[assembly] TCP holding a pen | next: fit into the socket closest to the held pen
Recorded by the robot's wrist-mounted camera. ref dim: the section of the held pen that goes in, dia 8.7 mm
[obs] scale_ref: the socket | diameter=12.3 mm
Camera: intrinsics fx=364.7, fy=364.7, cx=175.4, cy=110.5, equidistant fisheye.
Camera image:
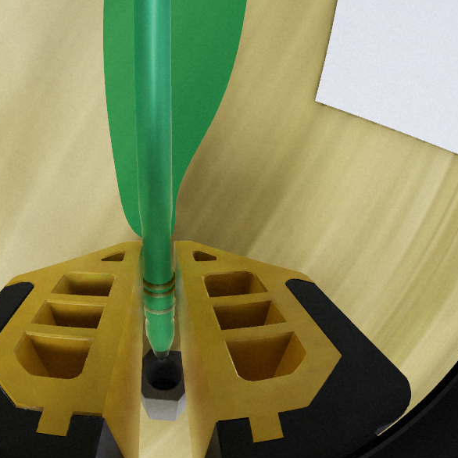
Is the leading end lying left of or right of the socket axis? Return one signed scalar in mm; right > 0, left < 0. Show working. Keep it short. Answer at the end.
Leading end at [161, 358], socket at [163, 374]
Gap along the axis ≈ 6.3 mm
Pushed straight in, it lands at [161, 364]
Its miss has a component of 1.8 px left
Scale that way ≈ 2.89 px/mm
Offset = 1.8 / 2.89 = 0.6 mm
So: -0.6
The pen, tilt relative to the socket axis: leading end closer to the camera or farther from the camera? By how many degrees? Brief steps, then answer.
Leading end at [161, 358]
50 mm back along its center line: [157, 248]
If it were straight, that would be at [160, 291]
The difference has a component of 46.9 px farther from the camera
At about 3.43 px/mm, that's 46.9 / 3.43 = 13.7 mm
Its tail end leans asin(13.7 / 50) = 16° that way, so its leading end points closer to the camera
So: 16° closer
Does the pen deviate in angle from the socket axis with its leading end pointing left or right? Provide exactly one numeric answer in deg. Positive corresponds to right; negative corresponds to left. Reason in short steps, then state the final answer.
Leading end at [161, 358]
50 mm back along its center line: [157, 248]
If it were straight, that would be at [160, 291]
The difference has a component of 2.8 px left
At about 4.18 px/mm, that's 2.8 / 4.18 = 0.7 mm
Its tail end leans asin(0.7 / 50) = 1° that way, so its leading end points right
So: 1
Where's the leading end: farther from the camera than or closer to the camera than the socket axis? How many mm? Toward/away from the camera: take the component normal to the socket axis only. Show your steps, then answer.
Leading end at [161, 358], socket at [163, 374]
Gap along the axis ≈ 6.3 mm
Pushed straight in, it lands at [161, 364]
Its miss has a component of 10.3 px farther from the camera
Scale that way ≈ 2.55 px/mm
Offset = 10.3 / 2.55 = 4.0 mm
So: 4.0 mm farther
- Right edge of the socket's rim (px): [182, 373]
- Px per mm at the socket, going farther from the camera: 2.6
